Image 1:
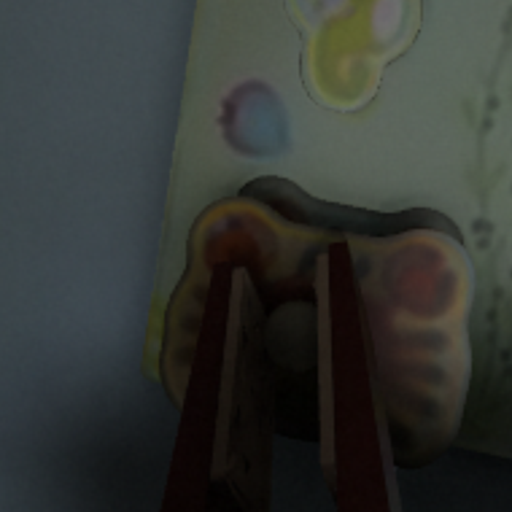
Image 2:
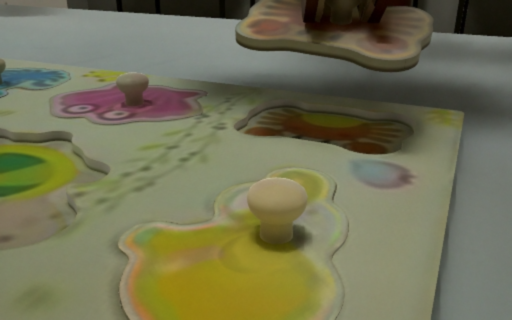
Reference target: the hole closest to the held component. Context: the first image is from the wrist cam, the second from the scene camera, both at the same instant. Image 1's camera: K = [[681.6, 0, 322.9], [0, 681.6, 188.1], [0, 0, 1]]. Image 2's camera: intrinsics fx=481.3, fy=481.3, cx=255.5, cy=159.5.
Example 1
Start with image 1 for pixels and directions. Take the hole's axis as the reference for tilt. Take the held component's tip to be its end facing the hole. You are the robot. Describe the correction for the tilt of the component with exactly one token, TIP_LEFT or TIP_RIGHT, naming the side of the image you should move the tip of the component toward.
TIP_LEFT
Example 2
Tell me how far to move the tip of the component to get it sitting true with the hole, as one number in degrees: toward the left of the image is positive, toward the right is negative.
6°
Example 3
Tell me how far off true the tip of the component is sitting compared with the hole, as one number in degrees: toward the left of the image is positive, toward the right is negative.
-6°
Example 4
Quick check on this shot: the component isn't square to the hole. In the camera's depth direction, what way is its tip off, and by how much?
Away from the camera, 13°
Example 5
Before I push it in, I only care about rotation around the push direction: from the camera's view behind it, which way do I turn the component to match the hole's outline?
Clockwise
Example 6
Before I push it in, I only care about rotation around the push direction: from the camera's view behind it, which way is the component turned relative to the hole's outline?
Counterclockwise
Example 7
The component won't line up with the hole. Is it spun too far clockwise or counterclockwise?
It's spun 3° too far counterclockwise.
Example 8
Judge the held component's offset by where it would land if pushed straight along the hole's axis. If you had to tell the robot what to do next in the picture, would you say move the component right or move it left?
I'd say move it right.
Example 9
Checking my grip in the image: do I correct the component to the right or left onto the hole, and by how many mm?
Right, 0.9 mm
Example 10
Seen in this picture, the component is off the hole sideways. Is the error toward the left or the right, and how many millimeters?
Toward the left, 0.9 mm
